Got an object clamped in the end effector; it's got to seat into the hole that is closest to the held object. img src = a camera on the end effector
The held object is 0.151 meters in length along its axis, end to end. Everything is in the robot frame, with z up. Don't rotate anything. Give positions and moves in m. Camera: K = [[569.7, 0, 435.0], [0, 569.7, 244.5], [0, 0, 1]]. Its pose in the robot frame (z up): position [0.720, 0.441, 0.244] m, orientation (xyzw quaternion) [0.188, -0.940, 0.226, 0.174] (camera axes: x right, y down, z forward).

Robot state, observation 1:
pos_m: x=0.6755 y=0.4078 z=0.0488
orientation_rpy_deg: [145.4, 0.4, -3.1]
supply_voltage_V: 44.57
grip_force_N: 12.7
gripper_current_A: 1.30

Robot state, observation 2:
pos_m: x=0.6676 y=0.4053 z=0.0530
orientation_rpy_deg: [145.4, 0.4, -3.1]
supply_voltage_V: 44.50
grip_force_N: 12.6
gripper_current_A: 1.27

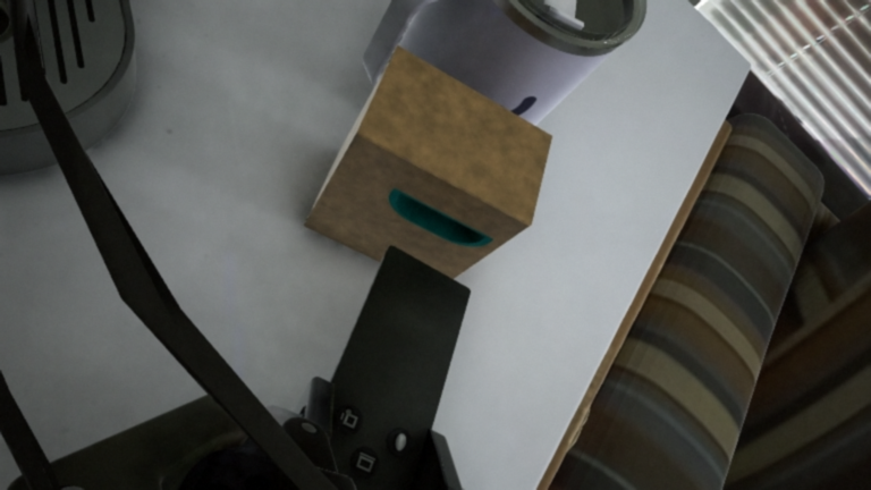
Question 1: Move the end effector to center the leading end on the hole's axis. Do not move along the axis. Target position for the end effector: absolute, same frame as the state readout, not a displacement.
x=0.6726 y=0.4053 z=0.0631

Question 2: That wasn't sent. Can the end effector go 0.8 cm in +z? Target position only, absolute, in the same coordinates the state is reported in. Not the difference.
x=0.6676 y=0.4053 z=0.0610
